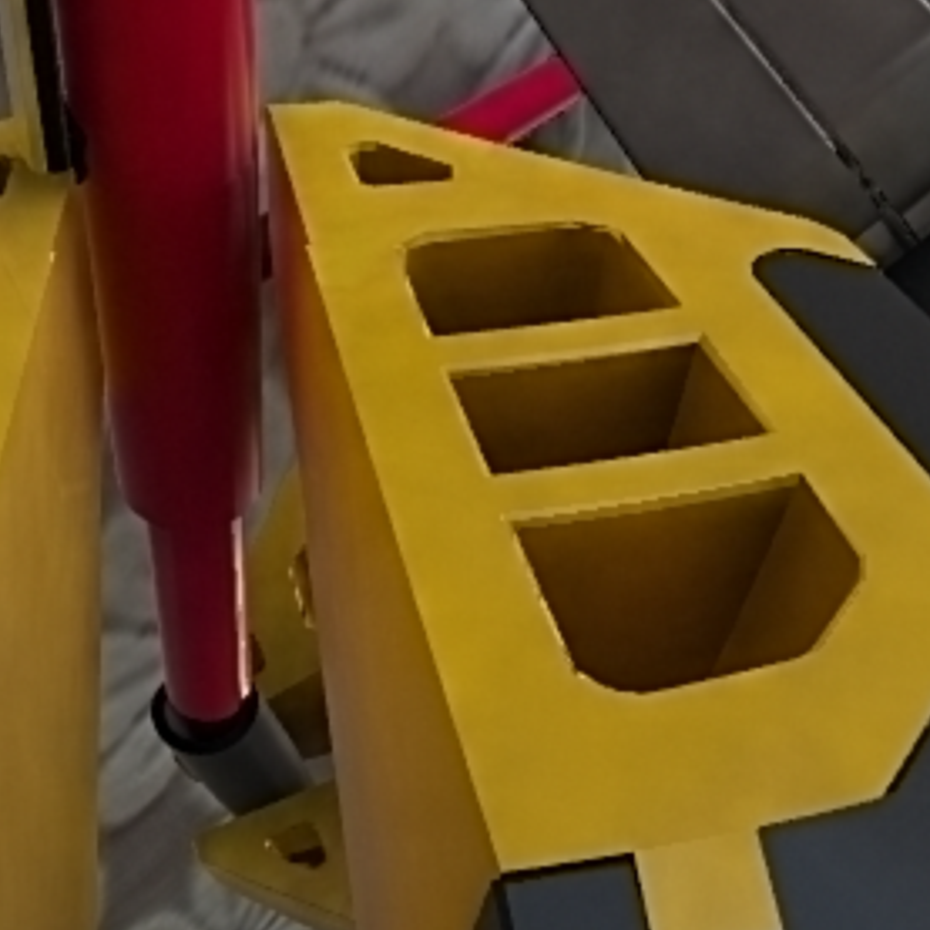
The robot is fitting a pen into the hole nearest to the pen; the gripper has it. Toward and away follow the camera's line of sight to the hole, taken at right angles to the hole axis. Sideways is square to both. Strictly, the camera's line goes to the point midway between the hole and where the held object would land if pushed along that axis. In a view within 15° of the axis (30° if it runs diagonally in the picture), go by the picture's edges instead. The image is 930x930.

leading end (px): (208, 685)
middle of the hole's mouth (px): (204, 707)
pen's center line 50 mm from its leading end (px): (180, 349)
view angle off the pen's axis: 27°
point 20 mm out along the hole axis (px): (147, 631)
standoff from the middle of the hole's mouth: 10.5 mm
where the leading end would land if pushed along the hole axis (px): (235, 722)
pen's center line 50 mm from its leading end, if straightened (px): (24, 414)

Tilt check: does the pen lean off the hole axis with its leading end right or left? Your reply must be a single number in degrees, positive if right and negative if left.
-13

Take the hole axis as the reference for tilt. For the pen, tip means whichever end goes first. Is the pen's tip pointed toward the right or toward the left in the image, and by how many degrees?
Toward the left, 13°

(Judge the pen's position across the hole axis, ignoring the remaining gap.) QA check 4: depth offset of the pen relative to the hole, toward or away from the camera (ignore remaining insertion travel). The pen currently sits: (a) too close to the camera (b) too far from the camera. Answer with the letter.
a

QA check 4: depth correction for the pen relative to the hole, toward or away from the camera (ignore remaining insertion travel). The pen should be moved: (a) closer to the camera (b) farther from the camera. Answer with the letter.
b

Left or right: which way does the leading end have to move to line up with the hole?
left

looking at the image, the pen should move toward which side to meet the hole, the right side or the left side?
the left side
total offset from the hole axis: 3.6 mm
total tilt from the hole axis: 13°
